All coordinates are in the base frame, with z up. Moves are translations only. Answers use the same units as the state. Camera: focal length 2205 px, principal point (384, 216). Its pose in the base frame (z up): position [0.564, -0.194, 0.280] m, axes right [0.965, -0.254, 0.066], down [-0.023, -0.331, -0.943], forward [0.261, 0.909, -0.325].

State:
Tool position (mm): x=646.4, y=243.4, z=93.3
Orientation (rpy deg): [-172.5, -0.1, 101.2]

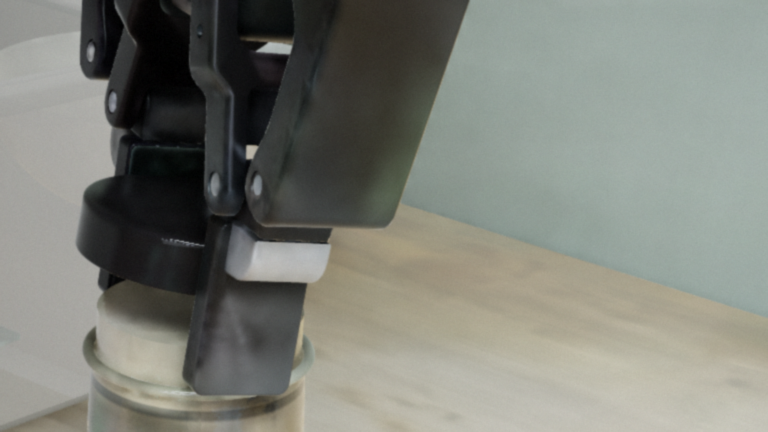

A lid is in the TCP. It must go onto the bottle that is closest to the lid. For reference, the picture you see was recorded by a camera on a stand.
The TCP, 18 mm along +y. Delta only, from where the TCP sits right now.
x=0.0, y=18.0, z=0.0
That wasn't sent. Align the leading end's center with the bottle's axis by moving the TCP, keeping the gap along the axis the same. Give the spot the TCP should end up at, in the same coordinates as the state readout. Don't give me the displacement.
x=649.2, y=244.1, z=93.3
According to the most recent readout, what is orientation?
[-172.5, -0.1, 101.2]
